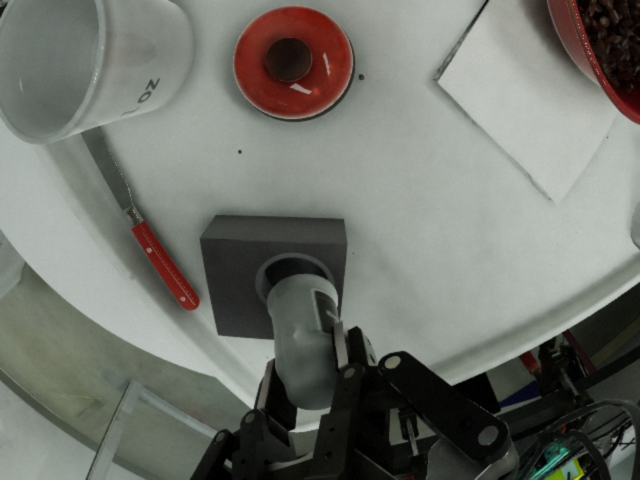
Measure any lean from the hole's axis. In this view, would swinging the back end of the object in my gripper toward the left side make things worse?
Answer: No

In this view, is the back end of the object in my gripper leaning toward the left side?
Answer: No

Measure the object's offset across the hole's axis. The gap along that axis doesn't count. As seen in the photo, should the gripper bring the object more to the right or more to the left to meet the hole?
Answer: It should bring it more to the left.

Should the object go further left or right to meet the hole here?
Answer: left

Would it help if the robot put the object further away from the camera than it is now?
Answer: No

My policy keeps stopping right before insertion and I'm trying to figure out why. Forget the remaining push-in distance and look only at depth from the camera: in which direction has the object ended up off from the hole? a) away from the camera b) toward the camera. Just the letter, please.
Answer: a

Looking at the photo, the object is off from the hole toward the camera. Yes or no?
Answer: No
